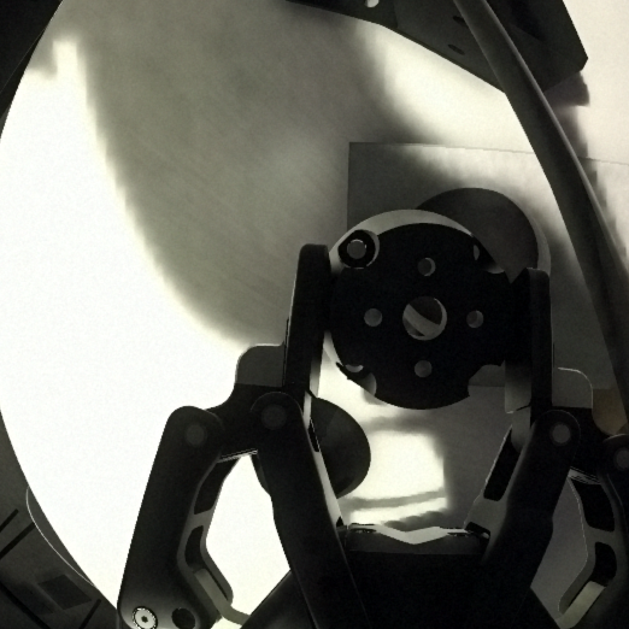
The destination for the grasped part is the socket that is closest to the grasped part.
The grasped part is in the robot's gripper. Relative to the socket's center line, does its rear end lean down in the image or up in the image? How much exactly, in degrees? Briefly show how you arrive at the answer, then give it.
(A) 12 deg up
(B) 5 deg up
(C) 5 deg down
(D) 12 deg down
Leading end at (409, 305)
30 mm back along its center line: (421, 315)
If it were straight, that would be at (406, 338)
The difference has a component of 21.4 px up in the image
At about 3.55 px/mm, that's 21.4 / 3.55 = 6.0 mm
Its rear end leans asin(6.0 / 30) = 12° that way, so its leading end points down in the image
Answer: A

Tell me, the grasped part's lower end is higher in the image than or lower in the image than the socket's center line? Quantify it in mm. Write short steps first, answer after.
Leading end at (409, 305), socket at (470, 270)
Gap along the axis ≈ 30.5 mm
Pushed straight in, it lands at (412, 282)
Its miss has a component of 12.6 px down in the image
Scale that way ≈ 2.52 px/mm
Offset = 12.6 / 2.52 = 5.0 mm
Answer: 5.0 mm lower

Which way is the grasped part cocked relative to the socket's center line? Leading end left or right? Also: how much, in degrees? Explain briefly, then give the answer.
Leading end at (409, 305)
30 mm back along its center line: (421, 315)
If it were straight, that would be at (406, 338)
The difference has a component of 15.6 px right
At about 3.76 px/mm, that's 15.6 / 3.76 = 4.1 mm
Its rear end leans asin(4.1 / 30) = 8° that way, so its leading end points left
Answer: 8 deg left

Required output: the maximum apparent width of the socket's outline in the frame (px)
163

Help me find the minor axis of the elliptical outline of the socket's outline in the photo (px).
158

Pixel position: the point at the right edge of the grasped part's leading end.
(502, 304)

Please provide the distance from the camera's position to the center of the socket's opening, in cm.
18.5 cm
